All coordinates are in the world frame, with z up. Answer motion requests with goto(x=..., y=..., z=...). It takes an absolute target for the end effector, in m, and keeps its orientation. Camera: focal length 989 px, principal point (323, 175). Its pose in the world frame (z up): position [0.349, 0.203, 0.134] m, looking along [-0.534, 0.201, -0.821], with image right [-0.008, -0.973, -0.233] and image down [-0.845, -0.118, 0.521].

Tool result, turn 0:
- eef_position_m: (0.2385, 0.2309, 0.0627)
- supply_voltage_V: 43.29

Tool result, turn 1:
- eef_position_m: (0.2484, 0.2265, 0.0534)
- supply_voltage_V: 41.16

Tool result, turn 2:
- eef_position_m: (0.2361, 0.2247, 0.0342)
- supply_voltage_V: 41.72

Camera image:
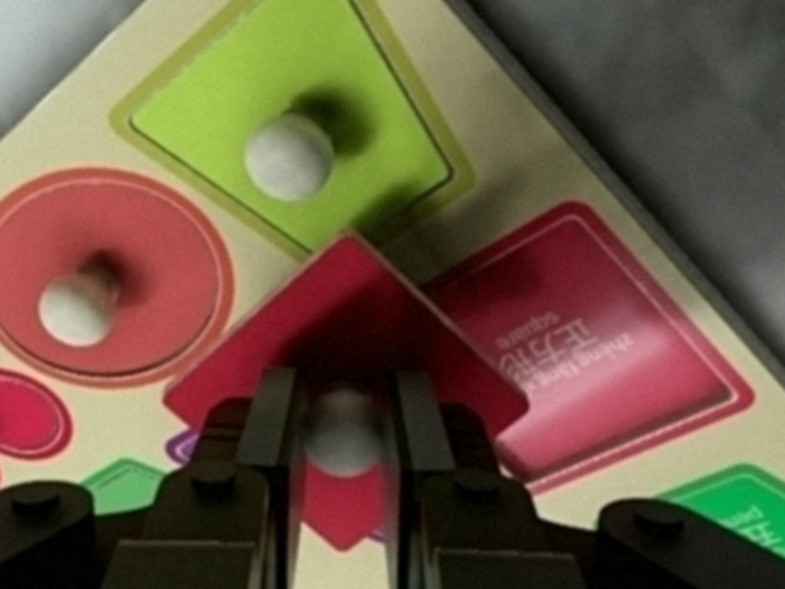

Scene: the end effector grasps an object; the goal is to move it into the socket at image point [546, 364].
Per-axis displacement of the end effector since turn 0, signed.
(-0.0024, -0.0062, -0.0285)
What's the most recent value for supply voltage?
41.72 V
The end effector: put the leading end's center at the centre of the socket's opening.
goto(x=0.2351, y=0.1935, z=0.0192)
